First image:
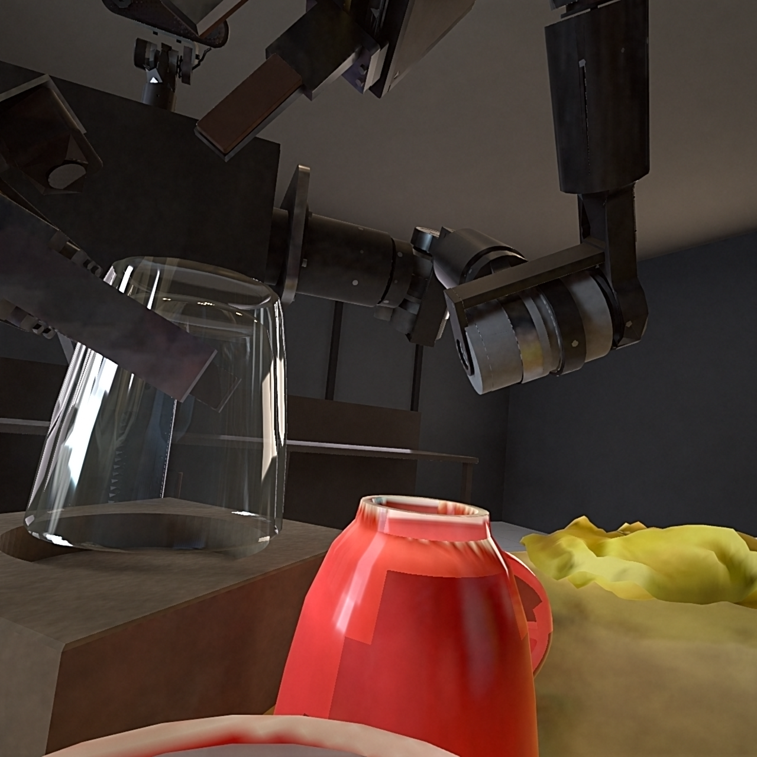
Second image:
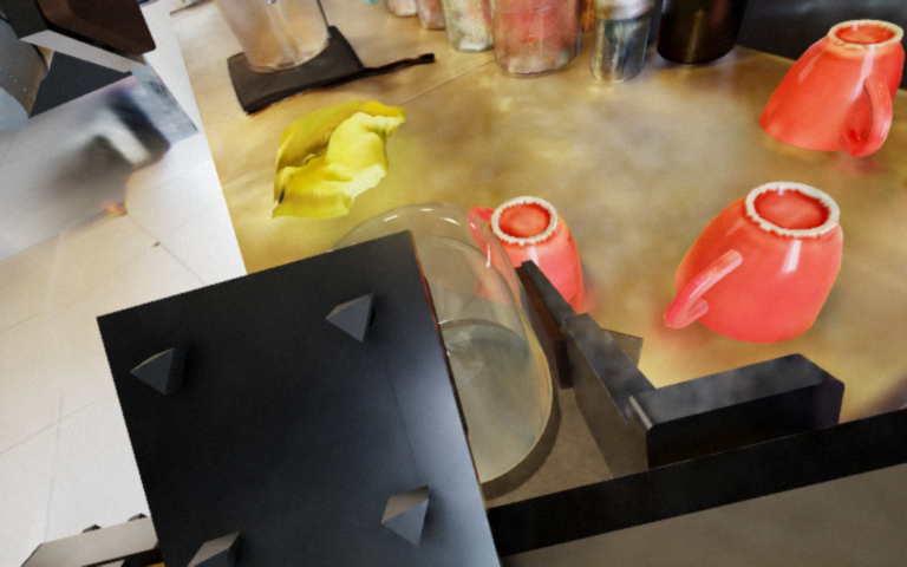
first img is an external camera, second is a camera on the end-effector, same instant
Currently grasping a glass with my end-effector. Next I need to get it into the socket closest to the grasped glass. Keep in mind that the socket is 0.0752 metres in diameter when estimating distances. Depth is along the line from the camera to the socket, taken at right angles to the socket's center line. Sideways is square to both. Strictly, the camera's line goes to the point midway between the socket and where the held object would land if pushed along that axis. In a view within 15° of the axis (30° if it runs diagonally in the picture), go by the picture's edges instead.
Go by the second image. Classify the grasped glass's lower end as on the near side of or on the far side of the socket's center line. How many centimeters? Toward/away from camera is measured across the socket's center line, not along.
far side, 0.5 cm
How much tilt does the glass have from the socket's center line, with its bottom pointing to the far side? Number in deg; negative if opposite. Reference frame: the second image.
0
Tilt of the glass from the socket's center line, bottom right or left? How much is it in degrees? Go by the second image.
right, 1 degree
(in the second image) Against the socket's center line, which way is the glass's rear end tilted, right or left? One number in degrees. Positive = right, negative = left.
-1
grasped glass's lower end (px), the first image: (164, 525)
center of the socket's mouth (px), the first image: (146, 535)
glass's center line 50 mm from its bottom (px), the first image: (187, 371)
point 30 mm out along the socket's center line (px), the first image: (160, 439)
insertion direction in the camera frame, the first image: [-0.09, 0.99, -0.12]
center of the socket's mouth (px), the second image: (467, 401)
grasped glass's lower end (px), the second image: (461, 390)
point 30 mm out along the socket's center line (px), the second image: (453, 369)
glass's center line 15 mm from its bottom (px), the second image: (453, 374)
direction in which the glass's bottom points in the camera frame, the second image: [0.21, 0.61, 0.76]
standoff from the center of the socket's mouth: 0.3 cm
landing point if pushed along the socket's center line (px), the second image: (462, 393)
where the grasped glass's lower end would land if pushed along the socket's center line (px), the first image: (162, 535)
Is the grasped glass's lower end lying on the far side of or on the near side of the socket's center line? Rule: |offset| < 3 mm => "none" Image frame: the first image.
none
